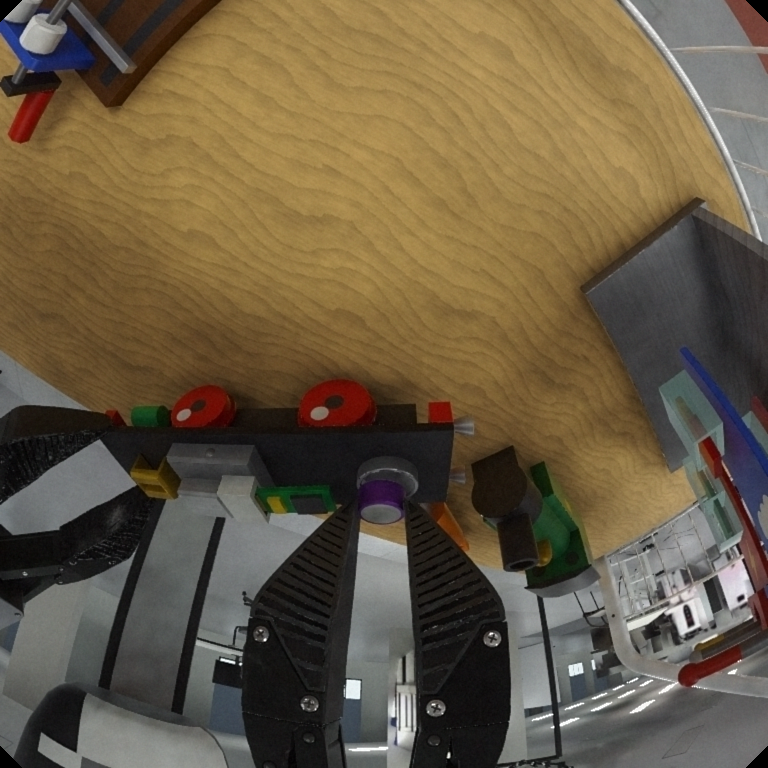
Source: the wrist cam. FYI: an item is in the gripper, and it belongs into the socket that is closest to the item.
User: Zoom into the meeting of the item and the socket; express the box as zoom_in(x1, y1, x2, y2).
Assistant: zoom_in(330, 430, 450, 550)
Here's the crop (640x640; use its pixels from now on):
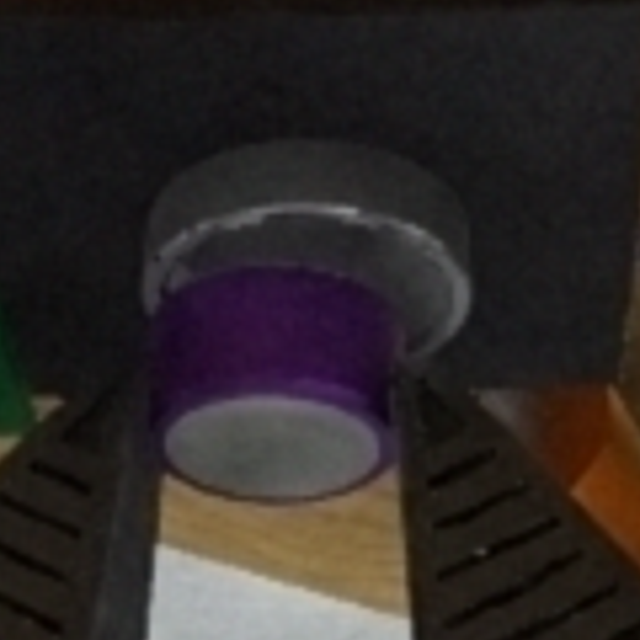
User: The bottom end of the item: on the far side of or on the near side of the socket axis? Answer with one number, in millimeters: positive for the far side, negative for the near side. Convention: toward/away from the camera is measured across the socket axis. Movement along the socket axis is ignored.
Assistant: 3.3
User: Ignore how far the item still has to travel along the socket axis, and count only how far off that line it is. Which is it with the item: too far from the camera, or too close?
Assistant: Too far from the camera, 3.3 mm.
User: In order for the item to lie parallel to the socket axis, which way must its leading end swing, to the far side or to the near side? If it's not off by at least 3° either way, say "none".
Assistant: none
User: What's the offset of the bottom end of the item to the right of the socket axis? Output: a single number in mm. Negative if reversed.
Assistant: -2.1
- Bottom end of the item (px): [276, 328]
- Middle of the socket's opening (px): [306, 301]
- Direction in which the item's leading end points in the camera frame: [0.02, -0.65, 0.76]
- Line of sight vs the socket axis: 57.2°
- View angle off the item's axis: 57.7°
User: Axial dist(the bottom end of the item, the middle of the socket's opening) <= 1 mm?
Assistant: Yes
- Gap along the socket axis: 0.2 mm
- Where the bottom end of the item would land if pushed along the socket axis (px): [276, 326]
